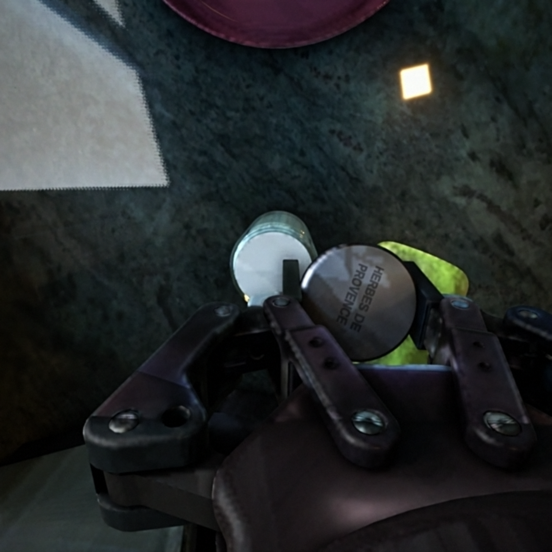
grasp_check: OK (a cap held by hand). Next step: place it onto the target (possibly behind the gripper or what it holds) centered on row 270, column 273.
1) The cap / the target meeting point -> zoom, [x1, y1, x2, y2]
[210, 110, 540, 440]
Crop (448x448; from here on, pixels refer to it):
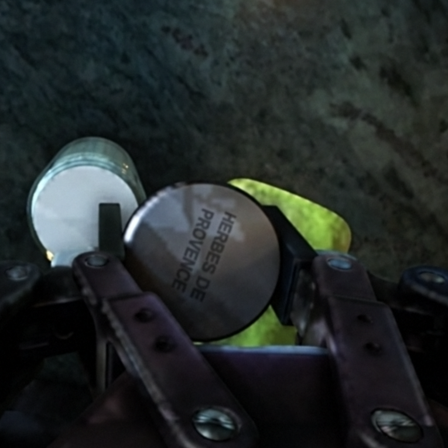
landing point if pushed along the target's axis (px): (180, 234)
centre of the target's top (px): (86, 218)
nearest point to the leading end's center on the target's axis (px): (83, 237)

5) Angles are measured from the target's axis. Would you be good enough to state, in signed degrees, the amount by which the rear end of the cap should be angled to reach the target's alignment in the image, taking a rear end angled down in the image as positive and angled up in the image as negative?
+13°
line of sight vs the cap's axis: 11 degrees
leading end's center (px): (193, 256)
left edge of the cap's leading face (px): (117, 256)

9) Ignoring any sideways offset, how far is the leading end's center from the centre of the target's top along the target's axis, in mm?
Can't tell exactly when looking along the axis: about 23 to 42 mm. A side view would settle it.
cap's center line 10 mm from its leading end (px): (199, 259)

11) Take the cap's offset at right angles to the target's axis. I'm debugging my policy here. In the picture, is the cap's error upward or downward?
Downward

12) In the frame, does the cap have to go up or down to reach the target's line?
It has to go up in the frame.
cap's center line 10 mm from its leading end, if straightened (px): (199, 267)

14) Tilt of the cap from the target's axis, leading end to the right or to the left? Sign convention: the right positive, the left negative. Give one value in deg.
0
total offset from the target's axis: 33.3 mm
